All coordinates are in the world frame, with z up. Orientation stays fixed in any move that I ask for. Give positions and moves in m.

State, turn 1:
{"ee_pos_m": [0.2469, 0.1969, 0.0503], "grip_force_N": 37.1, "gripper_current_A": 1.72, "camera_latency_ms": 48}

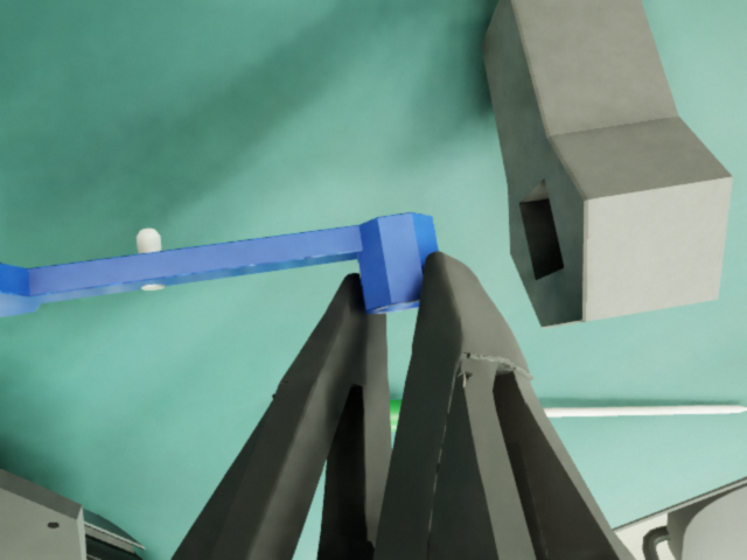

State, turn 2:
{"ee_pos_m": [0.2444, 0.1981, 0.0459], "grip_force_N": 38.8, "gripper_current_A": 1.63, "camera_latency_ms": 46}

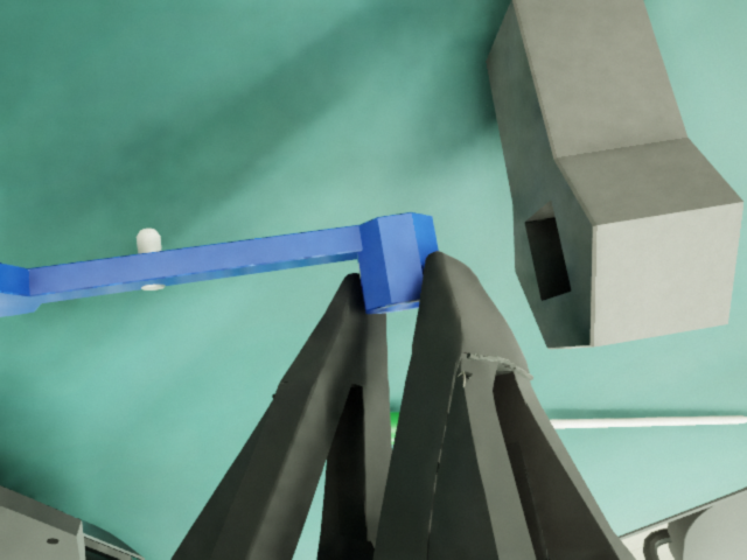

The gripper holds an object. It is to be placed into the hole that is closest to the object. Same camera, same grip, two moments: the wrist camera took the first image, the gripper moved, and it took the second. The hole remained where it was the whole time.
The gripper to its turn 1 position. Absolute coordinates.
[0.2469, 0.1969, 0.0503]
